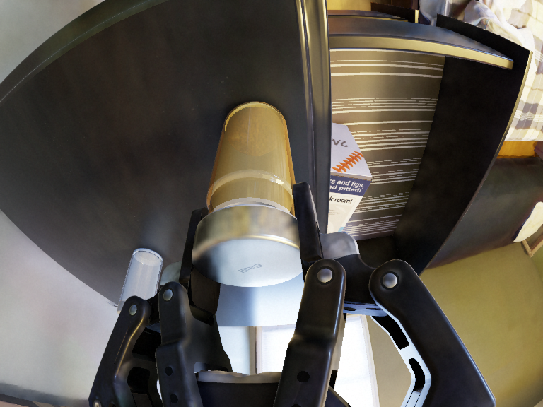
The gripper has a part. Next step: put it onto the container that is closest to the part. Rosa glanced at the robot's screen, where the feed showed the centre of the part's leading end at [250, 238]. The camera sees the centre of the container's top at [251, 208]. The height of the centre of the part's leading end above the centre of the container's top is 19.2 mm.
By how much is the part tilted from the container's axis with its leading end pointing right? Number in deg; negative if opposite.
-1.4
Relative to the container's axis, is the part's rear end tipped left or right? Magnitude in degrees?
1.4° right
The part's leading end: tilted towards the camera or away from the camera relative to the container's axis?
Towards
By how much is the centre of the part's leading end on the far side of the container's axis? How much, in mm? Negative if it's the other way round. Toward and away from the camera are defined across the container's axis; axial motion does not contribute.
-3.7
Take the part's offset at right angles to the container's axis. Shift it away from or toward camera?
Away
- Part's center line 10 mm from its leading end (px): [250, 260]
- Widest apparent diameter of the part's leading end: 109 px
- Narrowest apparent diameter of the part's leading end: 59 px
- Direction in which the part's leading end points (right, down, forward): [-0.05, -0.77, 0.64]
